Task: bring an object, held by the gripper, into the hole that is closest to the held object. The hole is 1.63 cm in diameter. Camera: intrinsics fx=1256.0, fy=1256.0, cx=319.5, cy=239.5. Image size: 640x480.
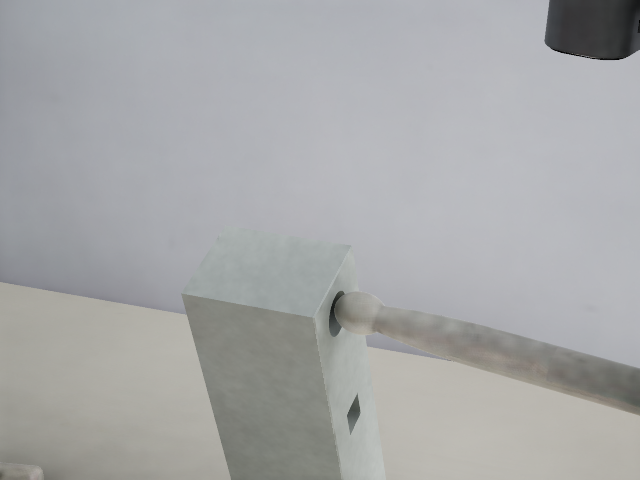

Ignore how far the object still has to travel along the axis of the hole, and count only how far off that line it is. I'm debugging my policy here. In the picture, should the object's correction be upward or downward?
Downward
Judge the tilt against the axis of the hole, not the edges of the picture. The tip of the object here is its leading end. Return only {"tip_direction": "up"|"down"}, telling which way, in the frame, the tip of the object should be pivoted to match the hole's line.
{"tip_direction": "down"}
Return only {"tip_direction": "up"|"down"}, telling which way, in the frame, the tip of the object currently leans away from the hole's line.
{"tip_direction": "up"}
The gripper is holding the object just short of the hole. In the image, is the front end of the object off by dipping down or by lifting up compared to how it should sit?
up
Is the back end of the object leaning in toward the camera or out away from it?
toward
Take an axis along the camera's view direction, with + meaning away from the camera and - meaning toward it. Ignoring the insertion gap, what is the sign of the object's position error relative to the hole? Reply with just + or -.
-
